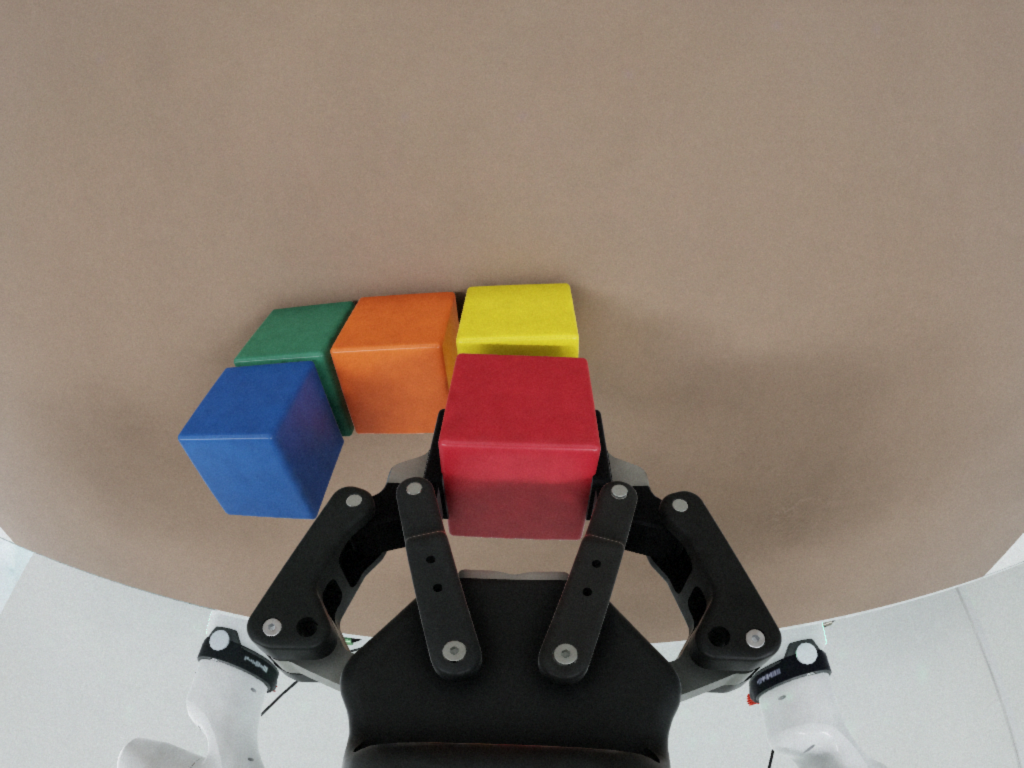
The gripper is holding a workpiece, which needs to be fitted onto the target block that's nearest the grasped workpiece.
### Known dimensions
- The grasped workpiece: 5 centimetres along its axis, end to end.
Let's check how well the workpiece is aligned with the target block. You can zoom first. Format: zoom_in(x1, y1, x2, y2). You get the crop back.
zoom_in(380, 300, 670, 590)
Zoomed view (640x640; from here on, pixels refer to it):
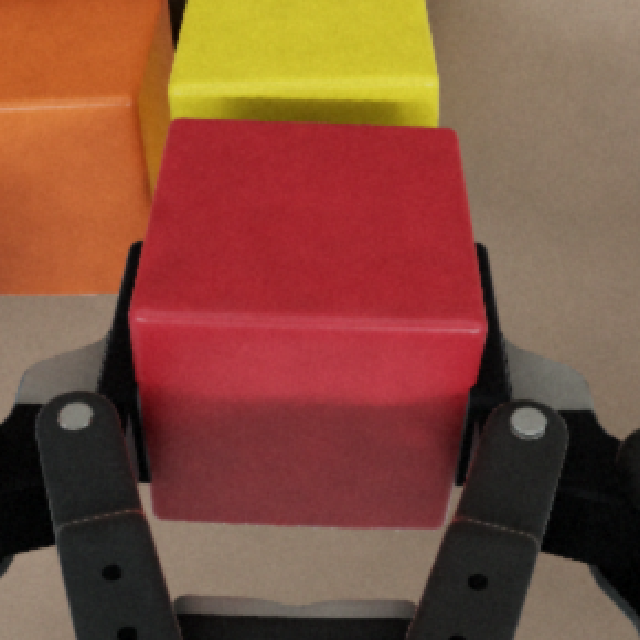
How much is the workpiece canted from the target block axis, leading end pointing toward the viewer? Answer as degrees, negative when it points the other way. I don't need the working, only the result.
0
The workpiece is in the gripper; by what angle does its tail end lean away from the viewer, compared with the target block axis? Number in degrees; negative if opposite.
0
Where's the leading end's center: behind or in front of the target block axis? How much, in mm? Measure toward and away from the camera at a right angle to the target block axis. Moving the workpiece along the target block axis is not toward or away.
0.3 mm in front
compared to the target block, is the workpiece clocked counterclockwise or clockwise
clockwise
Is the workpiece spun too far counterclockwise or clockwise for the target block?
Clockwise
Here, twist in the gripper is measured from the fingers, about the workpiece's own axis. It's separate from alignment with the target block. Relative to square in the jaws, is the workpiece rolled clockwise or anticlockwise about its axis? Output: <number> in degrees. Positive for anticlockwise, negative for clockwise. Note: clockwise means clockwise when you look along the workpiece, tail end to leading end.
-2
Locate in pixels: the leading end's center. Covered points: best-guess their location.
(309, 229)
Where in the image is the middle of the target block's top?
(308, 192)
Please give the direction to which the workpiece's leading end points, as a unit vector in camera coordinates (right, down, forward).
[0.03, -0.60, 0.80]
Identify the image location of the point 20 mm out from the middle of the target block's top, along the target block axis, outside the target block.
(307, 260)
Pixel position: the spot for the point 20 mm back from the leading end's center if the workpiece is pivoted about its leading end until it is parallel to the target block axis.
(308, 304)
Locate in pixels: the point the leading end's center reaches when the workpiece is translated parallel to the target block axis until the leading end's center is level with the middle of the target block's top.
(309, 191)
